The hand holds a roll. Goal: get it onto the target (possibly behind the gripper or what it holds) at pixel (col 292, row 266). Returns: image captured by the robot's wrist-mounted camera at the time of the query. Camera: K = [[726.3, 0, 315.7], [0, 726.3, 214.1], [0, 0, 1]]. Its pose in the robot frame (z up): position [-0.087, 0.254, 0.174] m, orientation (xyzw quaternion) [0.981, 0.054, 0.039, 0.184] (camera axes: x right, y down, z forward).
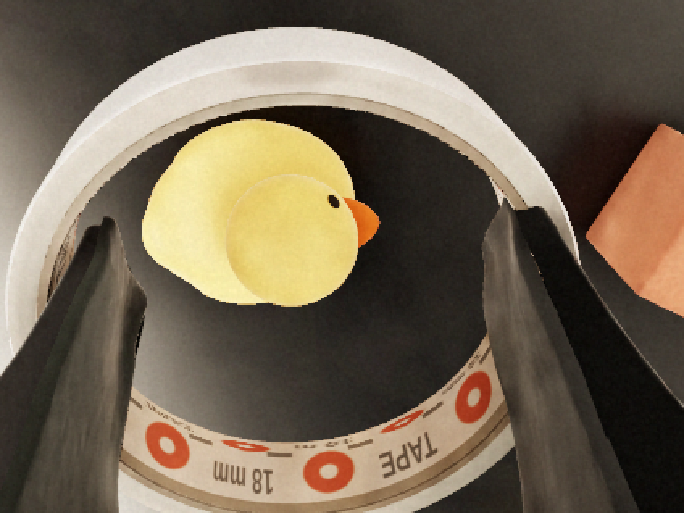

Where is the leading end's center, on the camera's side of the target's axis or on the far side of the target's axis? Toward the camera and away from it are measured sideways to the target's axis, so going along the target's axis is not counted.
Camera's side
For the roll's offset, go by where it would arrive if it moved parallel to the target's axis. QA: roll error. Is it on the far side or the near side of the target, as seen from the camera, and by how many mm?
Near side, 4.3 mm
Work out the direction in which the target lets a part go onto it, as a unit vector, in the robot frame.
[0.00, 0.00, -1.00]
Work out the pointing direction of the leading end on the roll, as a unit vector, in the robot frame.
[-0.03, 0.10, -0.99]
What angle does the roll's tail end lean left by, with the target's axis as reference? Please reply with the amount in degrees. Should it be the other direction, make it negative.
-1
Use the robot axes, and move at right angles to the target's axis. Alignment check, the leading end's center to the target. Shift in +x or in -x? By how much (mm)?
+x, 0.1 mm
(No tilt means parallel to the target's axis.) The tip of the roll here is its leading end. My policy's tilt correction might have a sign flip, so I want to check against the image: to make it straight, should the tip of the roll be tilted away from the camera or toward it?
The tip should be tilted away from the camera.
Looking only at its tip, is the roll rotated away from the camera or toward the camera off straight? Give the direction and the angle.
Toward the camera, 6°
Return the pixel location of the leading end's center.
(296, 279)
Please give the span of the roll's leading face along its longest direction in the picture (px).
507 px
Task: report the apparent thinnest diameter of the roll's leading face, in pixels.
435 px
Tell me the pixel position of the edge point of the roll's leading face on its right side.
(543, 260)
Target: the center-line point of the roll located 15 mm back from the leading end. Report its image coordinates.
(301, 329)
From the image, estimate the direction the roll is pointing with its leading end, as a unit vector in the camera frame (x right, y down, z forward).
[-0.08, -0.45, 0.89]
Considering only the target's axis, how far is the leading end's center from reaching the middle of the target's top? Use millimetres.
14.2 mm
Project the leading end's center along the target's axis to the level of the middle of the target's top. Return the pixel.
(294, 246)
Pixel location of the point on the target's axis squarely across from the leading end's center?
(294, 300)
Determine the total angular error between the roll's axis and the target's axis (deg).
6°
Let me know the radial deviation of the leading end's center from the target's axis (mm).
4.3 mm
